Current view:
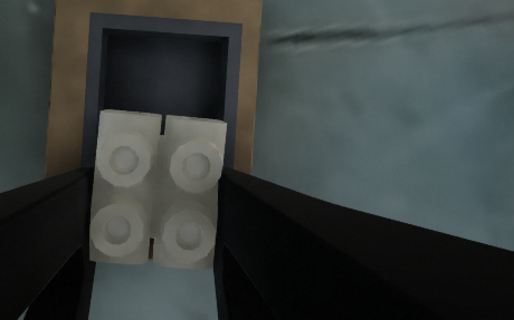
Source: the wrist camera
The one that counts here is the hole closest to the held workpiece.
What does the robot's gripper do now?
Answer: Turn the held workpiece 2° counterclockwise, as seen from its rear end. Move the held workpiece 13.8 mm toward the top of the picture. Then guide it straight in.
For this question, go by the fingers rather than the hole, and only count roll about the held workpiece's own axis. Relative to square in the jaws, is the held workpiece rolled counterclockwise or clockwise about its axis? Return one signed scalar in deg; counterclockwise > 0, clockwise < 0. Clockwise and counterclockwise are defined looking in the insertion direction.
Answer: -5
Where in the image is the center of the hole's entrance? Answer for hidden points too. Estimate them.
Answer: (162, 102)
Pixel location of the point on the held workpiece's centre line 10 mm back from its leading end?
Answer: (157, 191)
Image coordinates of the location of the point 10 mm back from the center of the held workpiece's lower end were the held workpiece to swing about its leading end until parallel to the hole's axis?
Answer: (157, 191)
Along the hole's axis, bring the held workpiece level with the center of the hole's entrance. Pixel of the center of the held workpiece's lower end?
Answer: (157, 174)
